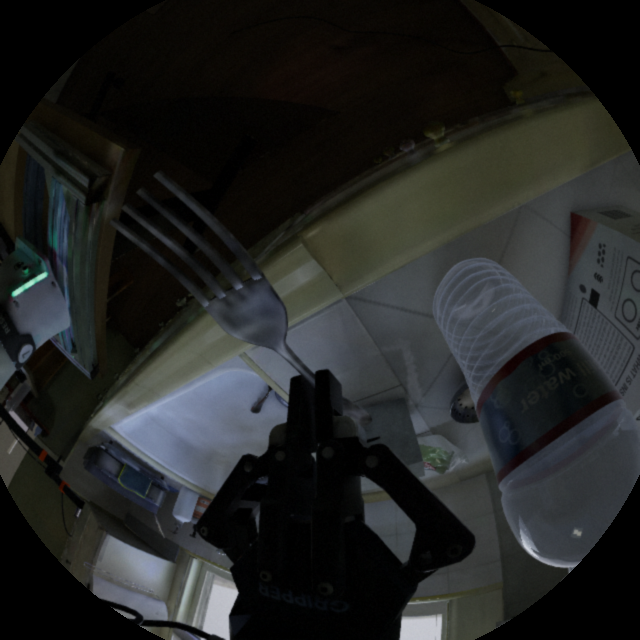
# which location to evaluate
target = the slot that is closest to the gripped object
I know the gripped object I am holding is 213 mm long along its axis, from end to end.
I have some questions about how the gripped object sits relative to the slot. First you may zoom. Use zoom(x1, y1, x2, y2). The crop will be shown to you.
zoom(310, 360, 420, 470)
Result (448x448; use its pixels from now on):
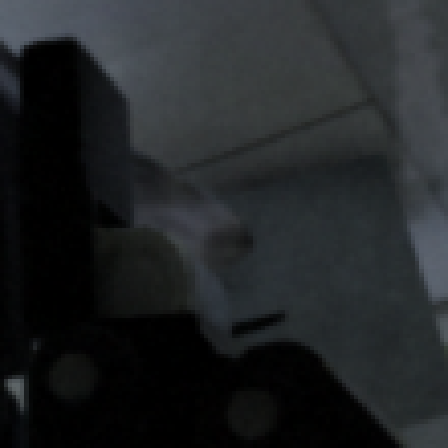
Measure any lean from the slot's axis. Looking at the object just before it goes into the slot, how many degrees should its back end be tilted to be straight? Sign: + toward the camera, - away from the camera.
-13°
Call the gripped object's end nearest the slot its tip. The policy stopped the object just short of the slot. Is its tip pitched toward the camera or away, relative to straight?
Its tip is pitched away from the camera.
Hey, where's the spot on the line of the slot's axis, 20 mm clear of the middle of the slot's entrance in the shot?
(210,291)
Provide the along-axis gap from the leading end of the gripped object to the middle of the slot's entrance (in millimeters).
28.5 mm
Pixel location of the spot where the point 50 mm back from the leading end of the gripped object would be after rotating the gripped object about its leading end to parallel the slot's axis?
(151,126)
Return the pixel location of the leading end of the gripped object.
(221,268)
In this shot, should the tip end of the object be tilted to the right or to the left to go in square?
It should be tilted to the left.
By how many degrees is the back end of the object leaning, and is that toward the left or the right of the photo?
8°, toward the left.
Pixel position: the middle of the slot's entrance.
(231,331)
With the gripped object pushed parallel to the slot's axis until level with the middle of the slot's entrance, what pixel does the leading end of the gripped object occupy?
(250,327)
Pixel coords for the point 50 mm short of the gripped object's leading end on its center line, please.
(140,192)
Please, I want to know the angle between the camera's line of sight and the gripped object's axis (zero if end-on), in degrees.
22°
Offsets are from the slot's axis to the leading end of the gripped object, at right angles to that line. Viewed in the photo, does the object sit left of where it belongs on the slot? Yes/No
No
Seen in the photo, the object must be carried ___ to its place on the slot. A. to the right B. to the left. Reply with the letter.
B
